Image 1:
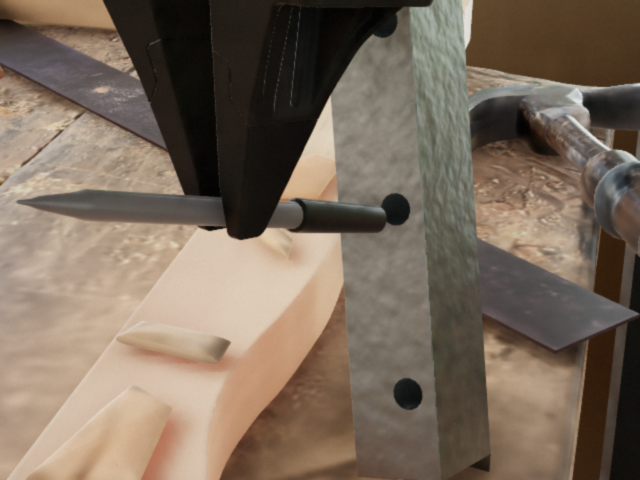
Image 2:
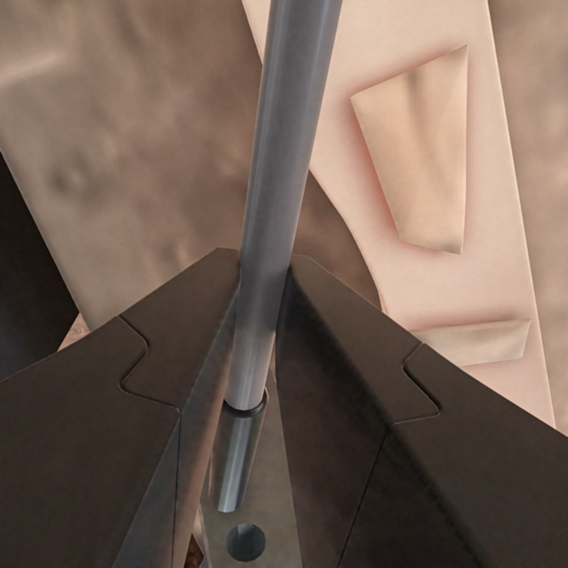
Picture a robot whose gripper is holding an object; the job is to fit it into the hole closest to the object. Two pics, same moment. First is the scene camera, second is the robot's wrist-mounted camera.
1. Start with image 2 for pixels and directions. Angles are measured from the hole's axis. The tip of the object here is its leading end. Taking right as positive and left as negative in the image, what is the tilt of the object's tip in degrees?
-6°

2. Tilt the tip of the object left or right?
Right

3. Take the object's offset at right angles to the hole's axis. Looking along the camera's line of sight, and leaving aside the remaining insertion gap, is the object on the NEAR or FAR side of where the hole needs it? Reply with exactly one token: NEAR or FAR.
FAR

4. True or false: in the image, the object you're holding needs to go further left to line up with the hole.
False

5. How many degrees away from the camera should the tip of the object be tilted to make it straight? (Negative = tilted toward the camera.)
-6°
